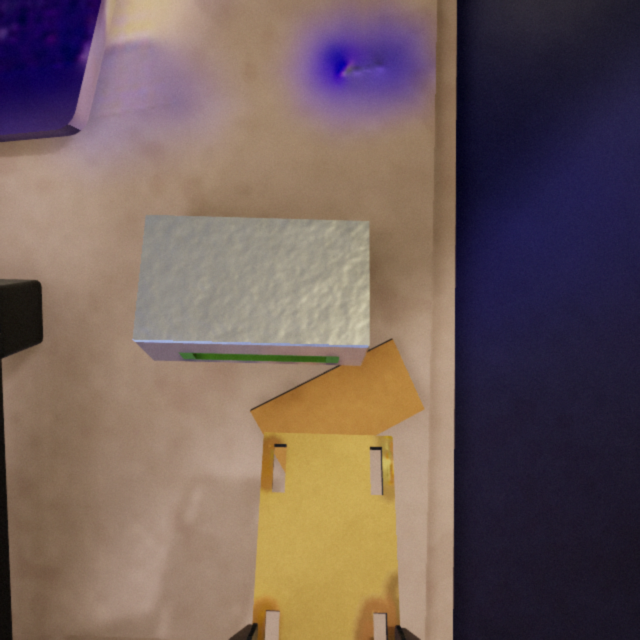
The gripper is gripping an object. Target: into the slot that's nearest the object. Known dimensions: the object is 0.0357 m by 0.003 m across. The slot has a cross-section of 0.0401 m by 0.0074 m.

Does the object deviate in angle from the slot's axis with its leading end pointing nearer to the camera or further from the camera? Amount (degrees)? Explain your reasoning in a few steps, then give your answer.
If it were straight, the object would be seen about 84° from end-on
It's seen about 72° from end-on
Its back end leans 84 - 72 = 12° nearer to the camera, so its leading end points further from the camera
Final answer: 12° further
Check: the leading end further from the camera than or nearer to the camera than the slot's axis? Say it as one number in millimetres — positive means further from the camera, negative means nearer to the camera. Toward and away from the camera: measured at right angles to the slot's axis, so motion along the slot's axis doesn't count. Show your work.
Leading end at [328, 435], slot at [260, 357]
Gap along the axis ≈ 24.2 mm
Pushed straight in, it lands at [329, 351]
Its miss has a component of 8.8 px nearer to the camera
Scale that way ≈ 0.77 px/mm
Offset = 8.8 / 0.77 = 11.4 mm
Final answer: -11.4
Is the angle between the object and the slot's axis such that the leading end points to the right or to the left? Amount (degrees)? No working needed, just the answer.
0°
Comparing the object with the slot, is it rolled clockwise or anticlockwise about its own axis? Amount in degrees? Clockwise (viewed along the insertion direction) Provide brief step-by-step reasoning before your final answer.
Across its leading end, its midline runs from [264, 433] to [391, 437]
Matched to the slot, that would run from [264, 434] to [391, 437]
So it's rolled about 1° clockwise
Final answer: 1° clockwise
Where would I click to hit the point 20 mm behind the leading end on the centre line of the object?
[327, 508]
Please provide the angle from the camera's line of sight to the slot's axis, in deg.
77
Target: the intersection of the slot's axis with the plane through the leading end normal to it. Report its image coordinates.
[256, 438]
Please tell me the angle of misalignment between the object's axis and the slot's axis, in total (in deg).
12
